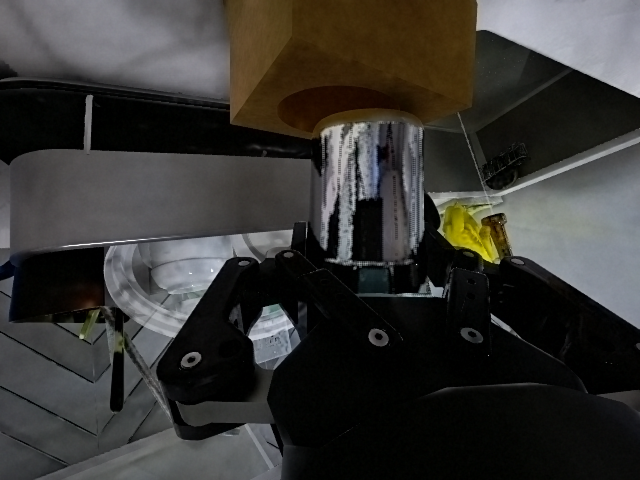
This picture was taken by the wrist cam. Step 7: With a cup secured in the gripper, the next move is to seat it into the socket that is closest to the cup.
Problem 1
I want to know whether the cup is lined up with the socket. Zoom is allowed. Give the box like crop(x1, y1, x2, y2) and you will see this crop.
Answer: crop(200, 0, 590, 390)
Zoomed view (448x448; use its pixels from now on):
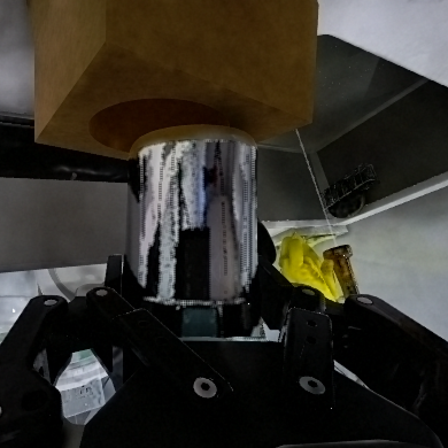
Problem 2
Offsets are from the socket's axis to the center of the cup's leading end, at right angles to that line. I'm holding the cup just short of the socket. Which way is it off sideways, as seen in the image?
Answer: Right.
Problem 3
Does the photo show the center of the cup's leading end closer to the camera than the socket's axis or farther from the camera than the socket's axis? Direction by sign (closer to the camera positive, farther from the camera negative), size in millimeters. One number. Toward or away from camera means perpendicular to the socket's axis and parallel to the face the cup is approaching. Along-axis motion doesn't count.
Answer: 0.6
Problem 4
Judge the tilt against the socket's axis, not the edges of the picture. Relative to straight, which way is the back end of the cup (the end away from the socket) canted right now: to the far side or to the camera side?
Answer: Far side
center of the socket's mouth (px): (157, 132)
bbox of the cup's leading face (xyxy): [133, 122, 252, 156]
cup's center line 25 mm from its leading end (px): (190, 197)
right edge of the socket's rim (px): (228, 131)
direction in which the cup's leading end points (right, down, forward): [0.00, -0.99, -0.13]
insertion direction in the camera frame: [0.02, -1.00, -0.06]
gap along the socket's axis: 4.8 mm
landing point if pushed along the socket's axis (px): (191, 131)
